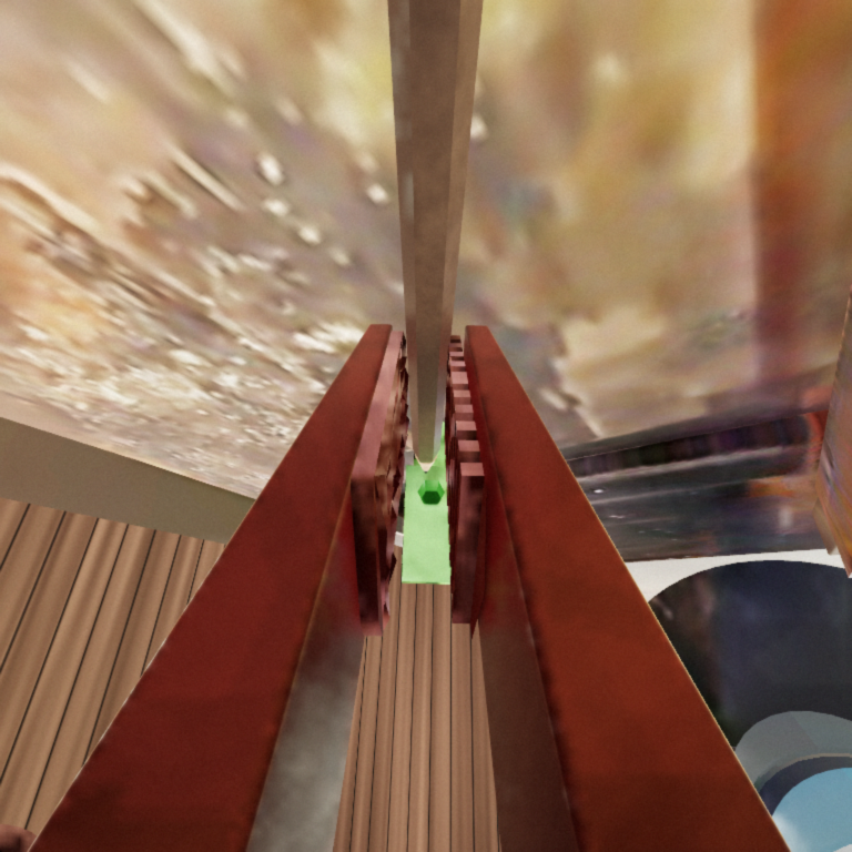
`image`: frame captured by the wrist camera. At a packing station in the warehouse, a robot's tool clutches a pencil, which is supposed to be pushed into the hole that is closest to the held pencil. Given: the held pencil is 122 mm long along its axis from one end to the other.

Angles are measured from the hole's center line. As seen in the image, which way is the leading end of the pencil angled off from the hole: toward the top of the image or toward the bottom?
bottom

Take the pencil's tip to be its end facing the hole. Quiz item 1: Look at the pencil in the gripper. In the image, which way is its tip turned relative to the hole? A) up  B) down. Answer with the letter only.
B

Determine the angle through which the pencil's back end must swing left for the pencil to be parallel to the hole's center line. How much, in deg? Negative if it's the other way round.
1

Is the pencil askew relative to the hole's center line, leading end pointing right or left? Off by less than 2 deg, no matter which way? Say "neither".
neither

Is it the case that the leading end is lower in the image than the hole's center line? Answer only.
no

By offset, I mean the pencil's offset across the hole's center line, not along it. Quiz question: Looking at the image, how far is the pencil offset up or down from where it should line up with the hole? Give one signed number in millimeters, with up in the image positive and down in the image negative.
+6 mm

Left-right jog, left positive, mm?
-2 mm

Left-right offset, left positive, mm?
2 mm

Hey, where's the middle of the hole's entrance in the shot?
[431, 492]

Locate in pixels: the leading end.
[425, 472]

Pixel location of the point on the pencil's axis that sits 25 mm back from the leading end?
[426, 440]

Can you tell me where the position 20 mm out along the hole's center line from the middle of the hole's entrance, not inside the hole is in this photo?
[431, 482]

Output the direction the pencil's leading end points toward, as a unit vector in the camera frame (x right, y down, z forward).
[-0.01, 0.42, 0.91]

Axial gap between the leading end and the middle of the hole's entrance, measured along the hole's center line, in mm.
Unclear from nearly end-on: probably 0 to 3 mm. A side view would settle it.

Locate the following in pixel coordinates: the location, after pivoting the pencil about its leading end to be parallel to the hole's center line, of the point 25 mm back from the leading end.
[424, 456]

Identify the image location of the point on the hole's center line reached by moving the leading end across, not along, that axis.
[431, 491]

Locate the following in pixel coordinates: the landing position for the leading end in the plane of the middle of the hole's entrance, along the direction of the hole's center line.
[425, 473]
